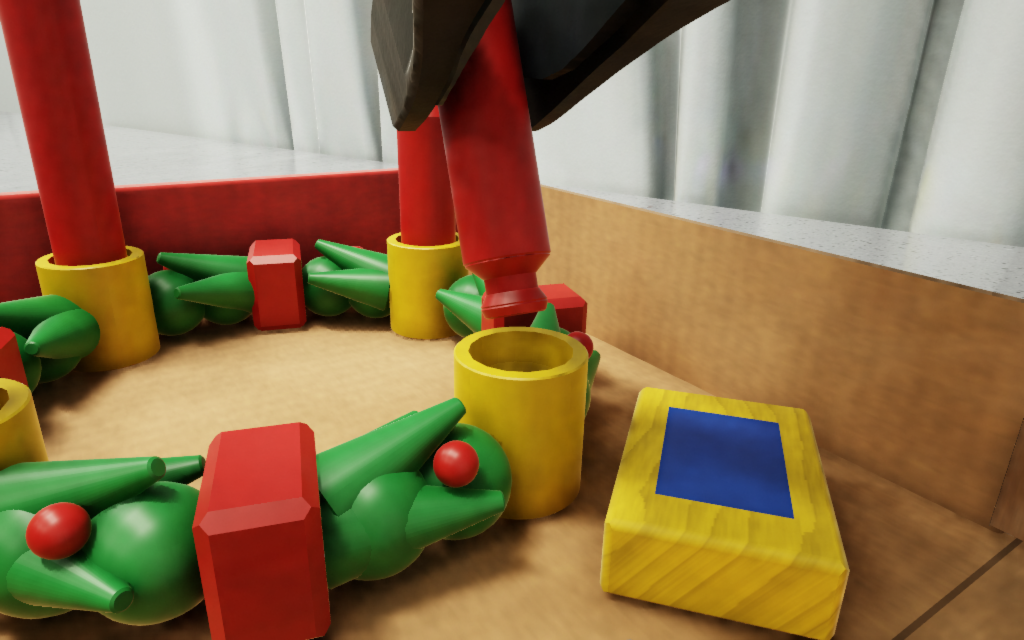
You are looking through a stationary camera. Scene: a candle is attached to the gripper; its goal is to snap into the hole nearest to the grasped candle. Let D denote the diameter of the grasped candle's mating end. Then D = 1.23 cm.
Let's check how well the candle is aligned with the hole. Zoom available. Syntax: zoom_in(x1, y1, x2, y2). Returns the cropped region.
zoom_in(340, 30, 690, 380)
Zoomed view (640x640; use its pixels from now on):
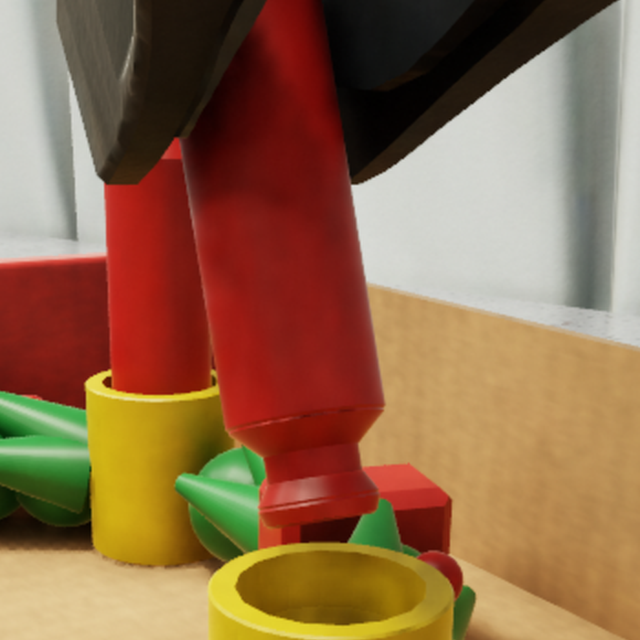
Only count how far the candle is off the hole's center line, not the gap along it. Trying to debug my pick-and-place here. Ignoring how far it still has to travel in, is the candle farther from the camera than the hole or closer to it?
Farther
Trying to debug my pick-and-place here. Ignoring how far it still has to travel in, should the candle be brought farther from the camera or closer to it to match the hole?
Closer
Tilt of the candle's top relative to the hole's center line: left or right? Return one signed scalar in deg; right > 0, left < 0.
-10
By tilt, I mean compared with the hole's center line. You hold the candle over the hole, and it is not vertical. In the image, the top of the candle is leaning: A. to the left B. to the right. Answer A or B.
A
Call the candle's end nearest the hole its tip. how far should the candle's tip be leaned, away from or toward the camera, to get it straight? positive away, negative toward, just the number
+19°
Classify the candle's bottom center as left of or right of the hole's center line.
left
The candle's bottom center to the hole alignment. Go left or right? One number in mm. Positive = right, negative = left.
1
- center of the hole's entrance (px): (331, 585)
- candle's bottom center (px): (321, 521)
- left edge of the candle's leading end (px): (261, 530)
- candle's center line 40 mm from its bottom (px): (258, 119)
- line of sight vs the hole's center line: 67°
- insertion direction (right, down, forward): [-0.02, 0.94, 0.35]
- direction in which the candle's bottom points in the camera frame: [0.16, 0.99, 0.02]
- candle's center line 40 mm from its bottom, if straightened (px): (331, 91)
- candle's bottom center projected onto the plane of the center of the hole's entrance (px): (320, 570)
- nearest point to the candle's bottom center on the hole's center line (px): (332, 534)
